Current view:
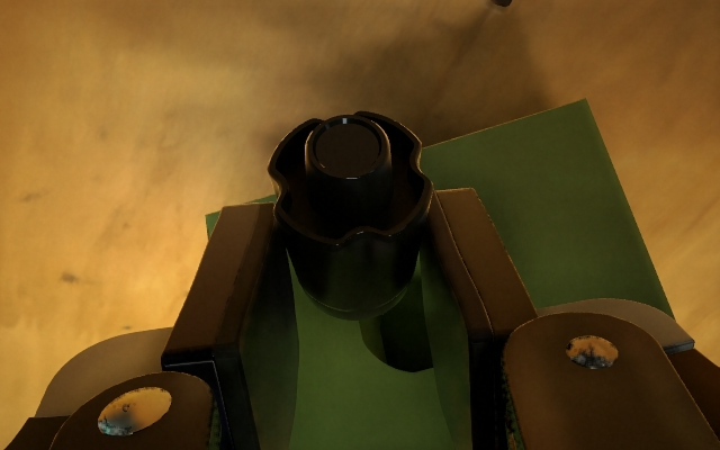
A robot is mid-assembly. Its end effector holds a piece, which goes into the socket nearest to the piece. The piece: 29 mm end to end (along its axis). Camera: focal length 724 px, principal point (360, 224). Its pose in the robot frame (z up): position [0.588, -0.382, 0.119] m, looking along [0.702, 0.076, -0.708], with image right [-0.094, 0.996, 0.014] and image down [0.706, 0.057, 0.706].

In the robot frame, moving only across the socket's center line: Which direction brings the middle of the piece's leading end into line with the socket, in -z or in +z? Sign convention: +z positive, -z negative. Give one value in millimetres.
2.2
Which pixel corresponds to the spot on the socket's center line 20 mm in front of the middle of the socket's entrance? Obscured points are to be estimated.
(392, 260)
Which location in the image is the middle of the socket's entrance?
(420, 304)
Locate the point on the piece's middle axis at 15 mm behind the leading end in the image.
(351, 213)
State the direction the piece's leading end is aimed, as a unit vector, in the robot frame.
[0.96, 0.12, -0.25]
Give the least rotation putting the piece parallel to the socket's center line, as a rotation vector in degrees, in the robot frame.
[2, 8, 13]
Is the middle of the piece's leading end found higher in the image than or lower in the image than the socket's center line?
Higher
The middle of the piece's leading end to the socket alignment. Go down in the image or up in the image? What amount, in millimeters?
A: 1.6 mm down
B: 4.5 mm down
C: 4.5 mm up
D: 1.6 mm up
A
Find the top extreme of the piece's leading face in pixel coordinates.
(355, 221)
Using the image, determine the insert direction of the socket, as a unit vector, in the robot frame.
[0.87, 0.34, -0.36]
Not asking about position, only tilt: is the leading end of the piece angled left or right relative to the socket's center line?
Left
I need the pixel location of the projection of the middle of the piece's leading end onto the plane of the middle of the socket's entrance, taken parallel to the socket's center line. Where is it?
(377, 297)
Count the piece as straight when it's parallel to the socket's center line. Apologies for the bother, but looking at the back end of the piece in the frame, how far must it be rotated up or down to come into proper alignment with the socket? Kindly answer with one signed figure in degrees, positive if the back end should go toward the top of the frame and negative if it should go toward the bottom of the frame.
-7.7°
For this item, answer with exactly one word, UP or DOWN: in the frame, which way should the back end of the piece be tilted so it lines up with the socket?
DOWN
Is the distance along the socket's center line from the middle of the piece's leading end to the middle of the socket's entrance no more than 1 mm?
No
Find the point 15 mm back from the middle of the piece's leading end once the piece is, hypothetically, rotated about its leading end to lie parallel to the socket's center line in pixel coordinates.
(323, 229)
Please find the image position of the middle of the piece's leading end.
(355, 269)
